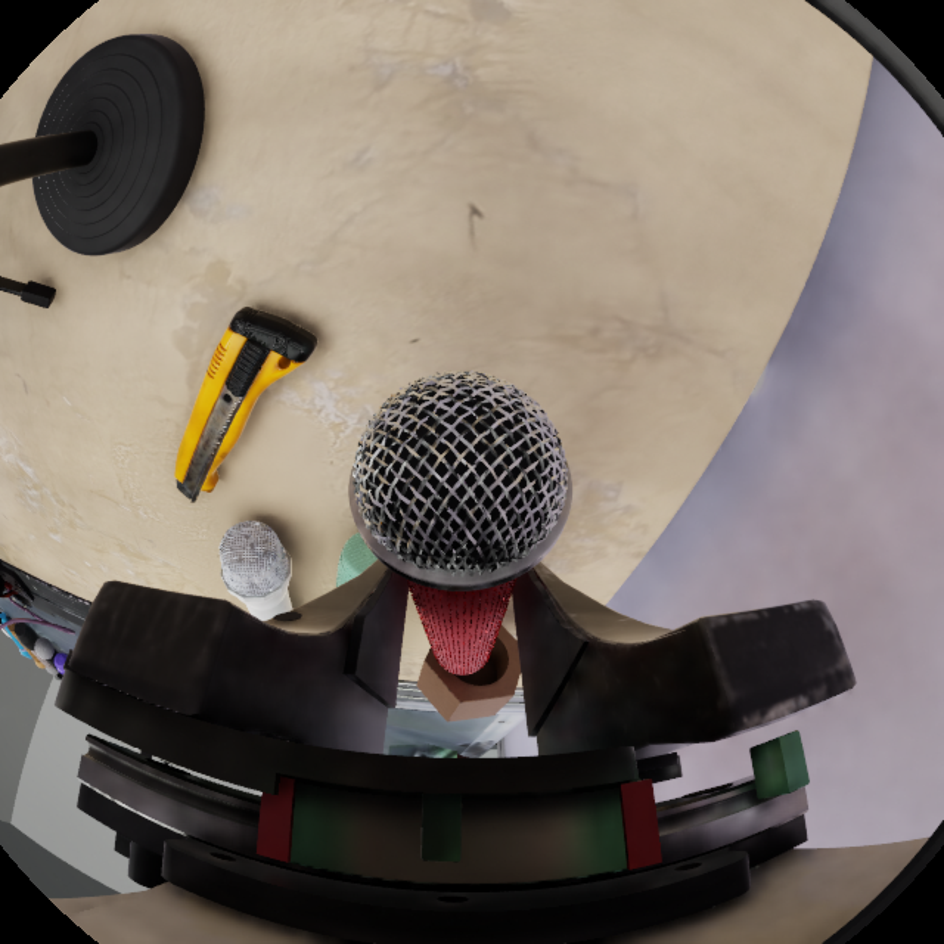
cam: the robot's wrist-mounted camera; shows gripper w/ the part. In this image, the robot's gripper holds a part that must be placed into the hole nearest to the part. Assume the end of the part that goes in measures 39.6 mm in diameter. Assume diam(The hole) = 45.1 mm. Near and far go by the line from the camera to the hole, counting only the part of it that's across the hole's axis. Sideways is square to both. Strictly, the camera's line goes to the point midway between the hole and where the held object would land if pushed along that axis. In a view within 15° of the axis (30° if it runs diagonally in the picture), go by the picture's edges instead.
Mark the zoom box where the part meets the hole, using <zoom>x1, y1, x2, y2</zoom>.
<zoom>350, 460, 620, 730</zoom>
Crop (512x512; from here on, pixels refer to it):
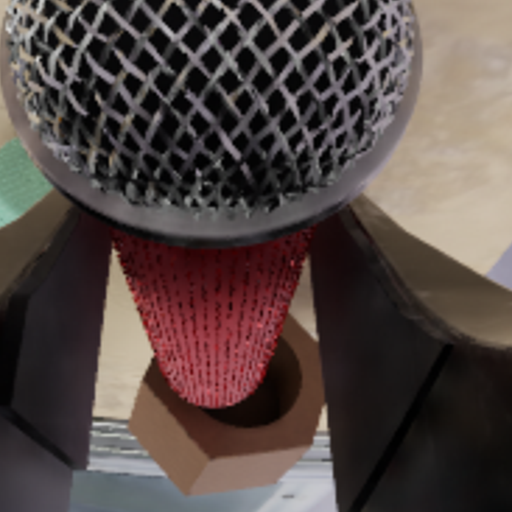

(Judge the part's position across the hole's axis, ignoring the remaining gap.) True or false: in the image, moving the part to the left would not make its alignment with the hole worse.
False

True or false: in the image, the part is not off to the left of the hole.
False

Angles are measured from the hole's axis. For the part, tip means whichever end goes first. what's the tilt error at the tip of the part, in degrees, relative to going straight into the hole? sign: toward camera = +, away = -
-18°
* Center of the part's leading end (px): (213, 357)
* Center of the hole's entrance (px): (243, 372)
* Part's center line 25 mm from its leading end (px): (213, 343)
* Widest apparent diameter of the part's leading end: 105 px
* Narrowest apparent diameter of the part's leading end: 99 px
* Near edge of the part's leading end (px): (190, 402)
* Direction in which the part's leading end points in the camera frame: [-0.02, 0.57, 0.82]
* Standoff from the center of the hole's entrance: 6.0 mm
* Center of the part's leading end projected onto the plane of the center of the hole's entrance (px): (210, 363)
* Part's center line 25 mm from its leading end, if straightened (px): (228, 326)
